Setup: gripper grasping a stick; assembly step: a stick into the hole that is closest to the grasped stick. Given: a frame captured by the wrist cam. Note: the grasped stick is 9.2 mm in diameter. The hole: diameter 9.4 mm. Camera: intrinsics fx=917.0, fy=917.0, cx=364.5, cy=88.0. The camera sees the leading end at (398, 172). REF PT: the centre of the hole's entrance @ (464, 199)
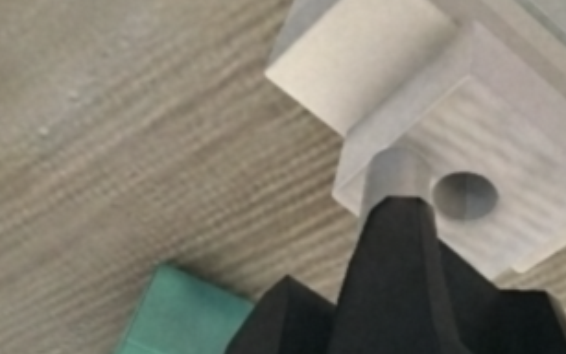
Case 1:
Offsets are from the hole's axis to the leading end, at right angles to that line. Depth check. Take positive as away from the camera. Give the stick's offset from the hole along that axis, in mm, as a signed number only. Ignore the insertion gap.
-5.4

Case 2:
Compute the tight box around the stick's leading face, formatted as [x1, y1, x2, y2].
[366, 145, 431, 198]

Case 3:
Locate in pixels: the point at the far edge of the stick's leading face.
(396, 198)

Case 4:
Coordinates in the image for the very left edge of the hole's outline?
(431, 196)

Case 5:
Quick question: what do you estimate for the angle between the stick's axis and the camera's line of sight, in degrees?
36°

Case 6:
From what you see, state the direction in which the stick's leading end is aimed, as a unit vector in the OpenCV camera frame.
[0.09, -0.51, 0.86]

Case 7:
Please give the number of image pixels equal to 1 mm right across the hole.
6.9

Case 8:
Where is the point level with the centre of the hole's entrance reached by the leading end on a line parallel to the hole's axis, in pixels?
(399, 163)
